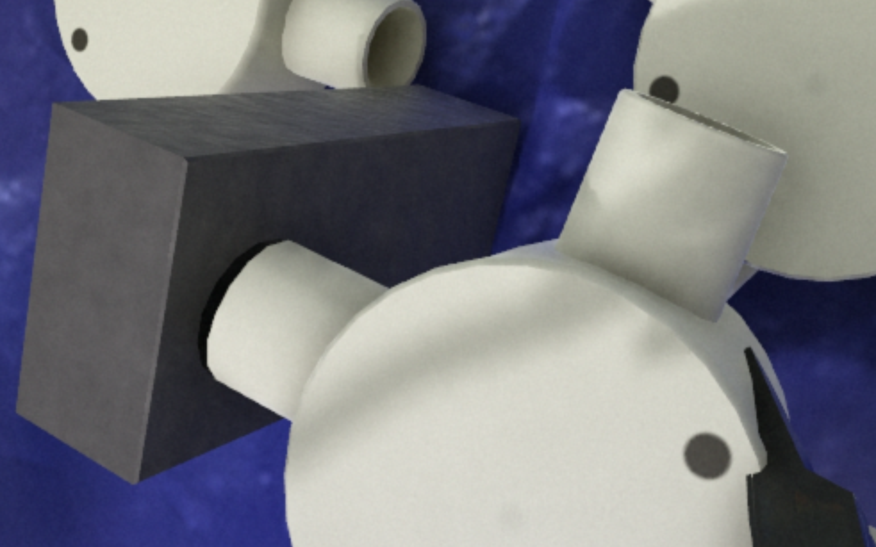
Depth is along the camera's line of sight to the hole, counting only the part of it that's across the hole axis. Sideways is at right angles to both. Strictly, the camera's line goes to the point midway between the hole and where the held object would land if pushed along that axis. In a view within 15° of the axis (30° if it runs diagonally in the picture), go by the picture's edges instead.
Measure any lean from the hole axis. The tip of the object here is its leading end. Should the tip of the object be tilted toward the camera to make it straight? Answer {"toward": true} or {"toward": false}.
{"toward": false}

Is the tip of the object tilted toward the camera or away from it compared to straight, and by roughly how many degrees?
Toward the camera, 10.1°

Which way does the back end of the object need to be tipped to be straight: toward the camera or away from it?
The back end needs to be tipped toward the camera.

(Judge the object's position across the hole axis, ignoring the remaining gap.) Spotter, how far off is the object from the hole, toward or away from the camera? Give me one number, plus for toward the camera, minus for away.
+6.9 mm
